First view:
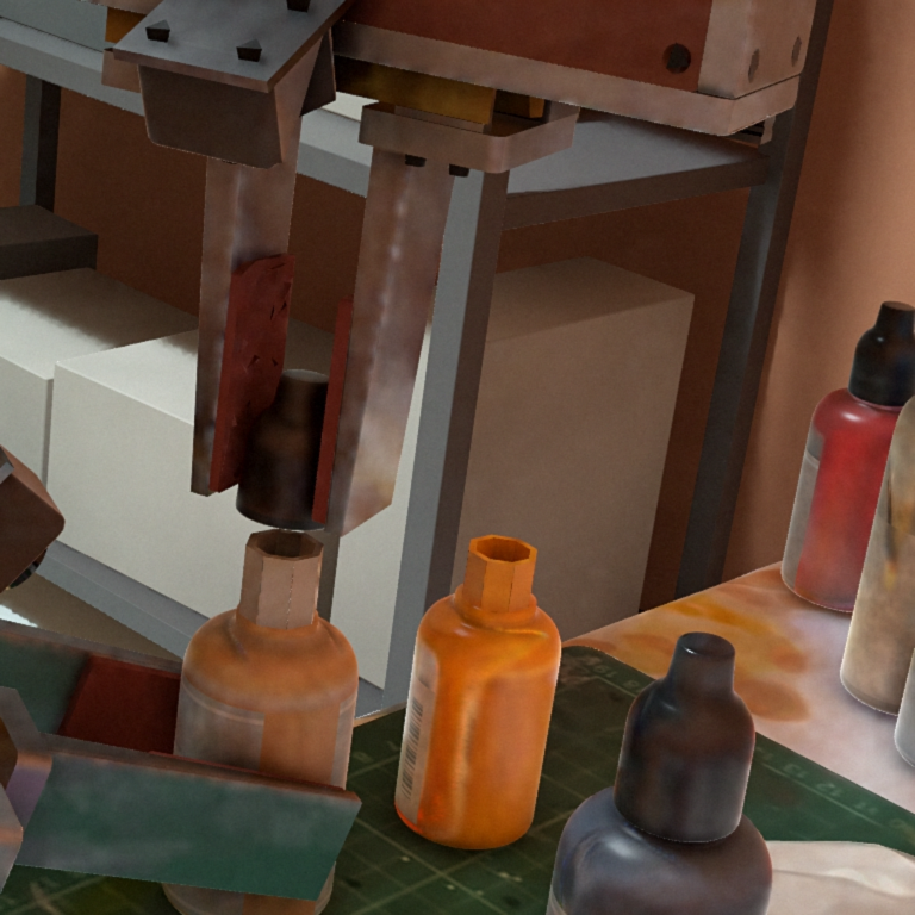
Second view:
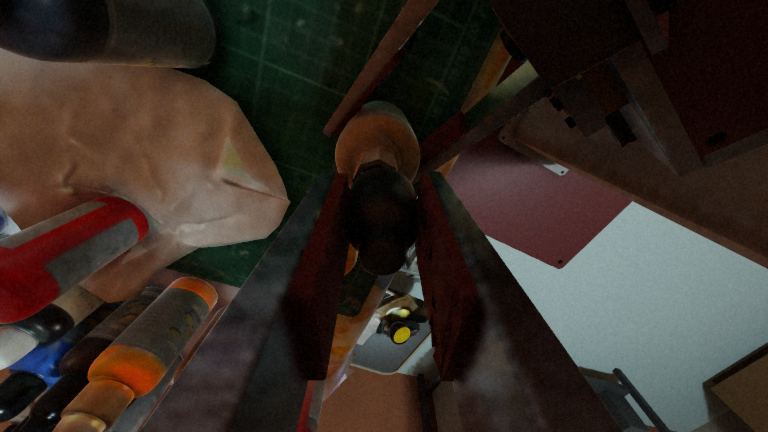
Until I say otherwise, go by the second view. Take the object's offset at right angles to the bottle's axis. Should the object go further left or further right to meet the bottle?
left

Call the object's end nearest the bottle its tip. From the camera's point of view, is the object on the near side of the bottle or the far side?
The far side.

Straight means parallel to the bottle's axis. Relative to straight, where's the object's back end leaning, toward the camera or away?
It's leaning away from the camera.

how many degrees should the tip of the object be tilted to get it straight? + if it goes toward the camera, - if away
-6°
